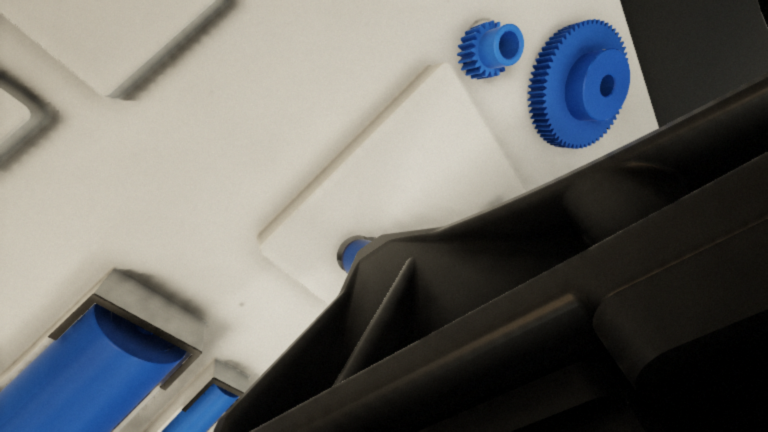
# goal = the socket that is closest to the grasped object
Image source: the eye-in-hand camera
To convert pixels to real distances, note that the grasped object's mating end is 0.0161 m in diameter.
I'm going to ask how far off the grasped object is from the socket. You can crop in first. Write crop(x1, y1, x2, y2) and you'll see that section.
crop(310, 200, 410, 300)
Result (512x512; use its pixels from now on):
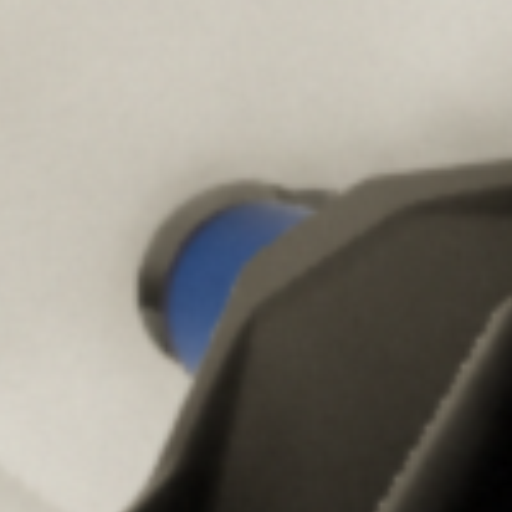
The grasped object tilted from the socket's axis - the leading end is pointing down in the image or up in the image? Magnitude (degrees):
Down, 13 deg
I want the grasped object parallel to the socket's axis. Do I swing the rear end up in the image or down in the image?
Down
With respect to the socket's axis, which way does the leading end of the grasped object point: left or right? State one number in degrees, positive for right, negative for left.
-6
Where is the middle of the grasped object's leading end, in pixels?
(252,298)
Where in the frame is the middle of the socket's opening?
(237,279)
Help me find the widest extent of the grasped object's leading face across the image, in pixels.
201 px
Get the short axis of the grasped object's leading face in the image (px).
179 px
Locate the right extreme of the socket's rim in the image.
(333,264)
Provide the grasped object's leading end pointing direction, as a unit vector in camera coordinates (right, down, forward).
[-0.47, -0.02, 0.88]
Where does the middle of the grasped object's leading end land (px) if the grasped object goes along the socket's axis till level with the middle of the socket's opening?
(239,284)
